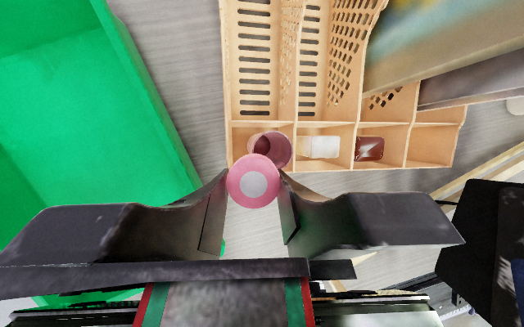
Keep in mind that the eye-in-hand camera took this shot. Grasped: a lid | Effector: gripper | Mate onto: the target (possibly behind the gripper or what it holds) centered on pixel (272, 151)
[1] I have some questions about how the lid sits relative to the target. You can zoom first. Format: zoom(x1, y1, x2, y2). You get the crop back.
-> zoom(180, 120, 330, 270)
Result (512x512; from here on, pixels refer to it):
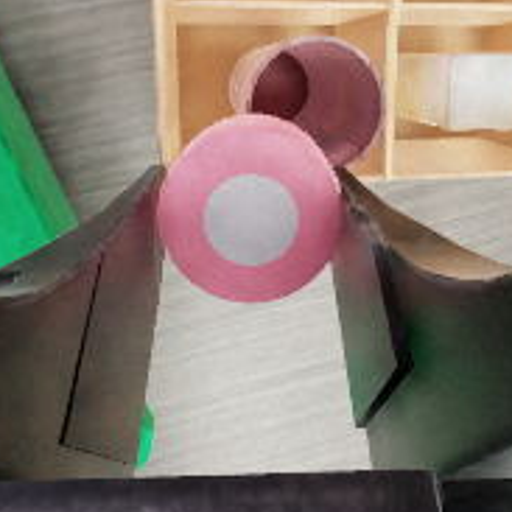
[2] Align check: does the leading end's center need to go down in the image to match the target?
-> No
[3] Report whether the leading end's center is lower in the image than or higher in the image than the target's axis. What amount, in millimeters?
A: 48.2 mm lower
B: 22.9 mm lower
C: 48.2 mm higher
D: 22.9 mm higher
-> B
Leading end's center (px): [253, 193]
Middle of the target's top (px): [317, 108]
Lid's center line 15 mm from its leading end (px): [252, 208]
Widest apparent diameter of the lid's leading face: 160 px
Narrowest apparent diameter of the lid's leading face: 154 px
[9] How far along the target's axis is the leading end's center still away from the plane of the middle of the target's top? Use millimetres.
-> Hard to tell when looking along the axis: roughly 0 to 16 mm. A side view would settle it.
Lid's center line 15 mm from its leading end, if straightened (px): [258, 208]
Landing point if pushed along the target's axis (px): [251, 187]
